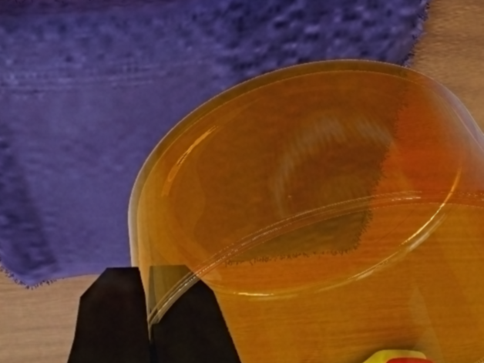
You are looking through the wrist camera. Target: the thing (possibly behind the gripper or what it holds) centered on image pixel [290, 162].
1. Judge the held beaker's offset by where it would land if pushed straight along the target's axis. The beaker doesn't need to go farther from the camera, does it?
No, it doesn't.

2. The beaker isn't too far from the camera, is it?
Yes, it is.

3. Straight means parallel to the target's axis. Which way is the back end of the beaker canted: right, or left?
It's canted right.

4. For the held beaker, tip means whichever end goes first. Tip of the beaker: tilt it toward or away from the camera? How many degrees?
Toward, 5°
